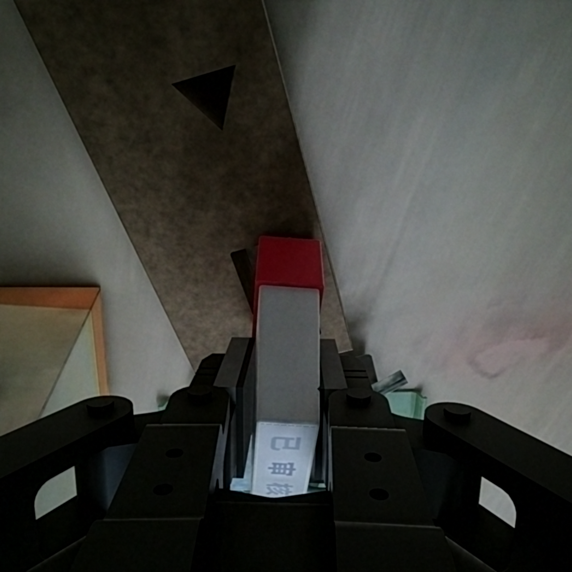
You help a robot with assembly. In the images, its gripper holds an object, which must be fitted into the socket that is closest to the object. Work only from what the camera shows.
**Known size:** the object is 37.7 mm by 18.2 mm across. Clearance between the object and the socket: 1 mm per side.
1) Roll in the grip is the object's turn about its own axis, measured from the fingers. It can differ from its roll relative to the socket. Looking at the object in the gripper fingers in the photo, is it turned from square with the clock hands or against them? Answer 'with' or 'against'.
with
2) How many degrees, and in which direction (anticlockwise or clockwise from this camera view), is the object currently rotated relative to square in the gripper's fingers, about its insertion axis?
4.5°, clockwise
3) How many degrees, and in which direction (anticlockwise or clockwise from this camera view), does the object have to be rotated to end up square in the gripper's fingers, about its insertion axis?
4.5°, anticlockwise
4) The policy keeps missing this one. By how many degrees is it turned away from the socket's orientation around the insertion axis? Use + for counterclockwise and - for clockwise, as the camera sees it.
-19.8°
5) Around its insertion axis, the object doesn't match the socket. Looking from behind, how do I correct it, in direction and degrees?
Counter-clockwise by 19.8°
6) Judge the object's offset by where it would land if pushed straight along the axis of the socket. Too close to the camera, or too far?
Too close.
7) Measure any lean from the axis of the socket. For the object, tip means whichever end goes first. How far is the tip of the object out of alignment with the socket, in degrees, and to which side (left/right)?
3.6 degrees, right
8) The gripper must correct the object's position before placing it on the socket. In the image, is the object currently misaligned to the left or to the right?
To the right
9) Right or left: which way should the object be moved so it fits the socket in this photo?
left
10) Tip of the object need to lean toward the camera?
No
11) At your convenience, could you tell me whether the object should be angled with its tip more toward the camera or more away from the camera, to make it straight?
Away
